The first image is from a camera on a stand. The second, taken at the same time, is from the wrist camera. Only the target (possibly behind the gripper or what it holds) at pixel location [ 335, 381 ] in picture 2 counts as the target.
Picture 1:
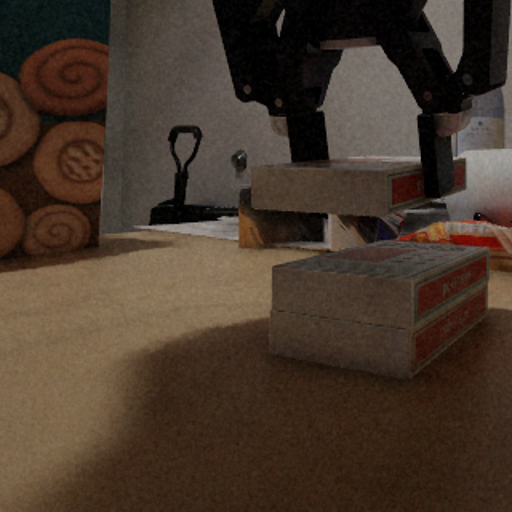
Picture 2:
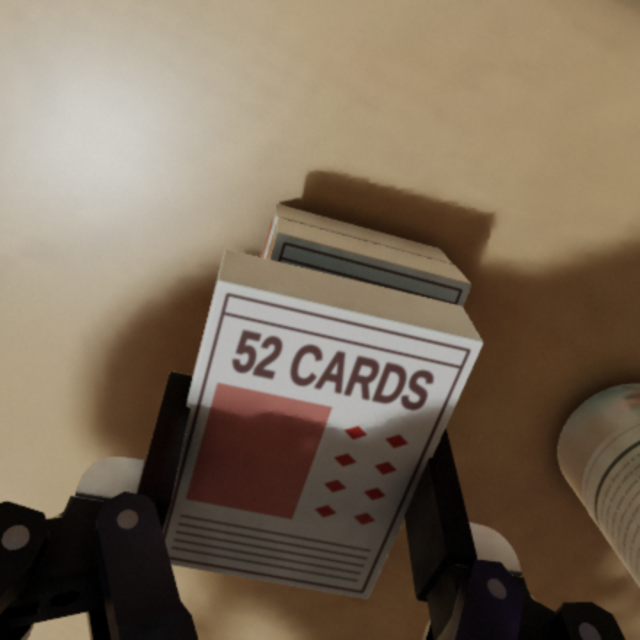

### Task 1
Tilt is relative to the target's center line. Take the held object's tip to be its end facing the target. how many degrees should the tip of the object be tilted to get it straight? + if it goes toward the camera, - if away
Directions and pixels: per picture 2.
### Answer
-5°
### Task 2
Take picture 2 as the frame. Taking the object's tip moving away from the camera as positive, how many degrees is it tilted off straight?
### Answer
-5°
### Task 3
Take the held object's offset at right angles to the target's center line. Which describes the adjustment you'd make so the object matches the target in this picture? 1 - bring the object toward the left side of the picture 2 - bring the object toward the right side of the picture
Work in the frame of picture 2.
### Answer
2
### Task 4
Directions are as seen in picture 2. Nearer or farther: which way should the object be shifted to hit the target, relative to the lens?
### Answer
Farther
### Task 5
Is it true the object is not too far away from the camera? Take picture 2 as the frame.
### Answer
Yes
